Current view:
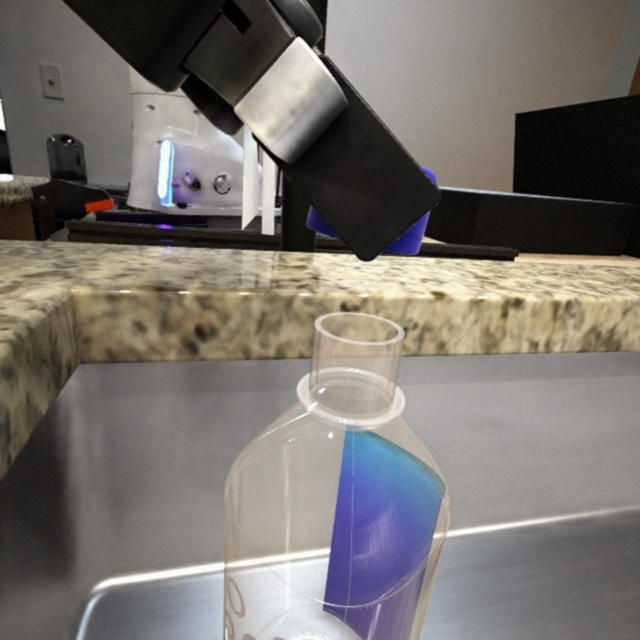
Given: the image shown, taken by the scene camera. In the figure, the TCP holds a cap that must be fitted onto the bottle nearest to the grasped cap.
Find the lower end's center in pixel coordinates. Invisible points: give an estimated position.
(361,238)
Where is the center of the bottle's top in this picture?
(359,327)
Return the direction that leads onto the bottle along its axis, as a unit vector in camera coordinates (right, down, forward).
[-0.09, 0.94, 0.34]
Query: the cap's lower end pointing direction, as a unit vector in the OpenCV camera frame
[-0.23, 0.92, 0.31]
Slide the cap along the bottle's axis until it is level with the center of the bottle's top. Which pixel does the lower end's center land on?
(351,325)
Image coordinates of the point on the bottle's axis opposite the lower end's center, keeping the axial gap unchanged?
(370,239)
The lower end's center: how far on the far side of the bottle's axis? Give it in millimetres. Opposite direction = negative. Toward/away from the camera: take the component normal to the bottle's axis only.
0.1
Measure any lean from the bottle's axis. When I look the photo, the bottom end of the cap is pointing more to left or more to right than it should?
left
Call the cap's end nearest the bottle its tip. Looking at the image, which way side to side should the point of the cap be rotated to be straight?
Right
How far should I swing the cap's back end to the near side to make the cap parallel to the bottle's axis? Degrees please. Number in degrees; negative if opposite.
2
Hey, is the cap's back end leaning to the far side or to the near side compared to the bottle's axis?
Far side
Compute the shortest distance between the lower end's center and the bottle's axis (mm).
2.3 mm
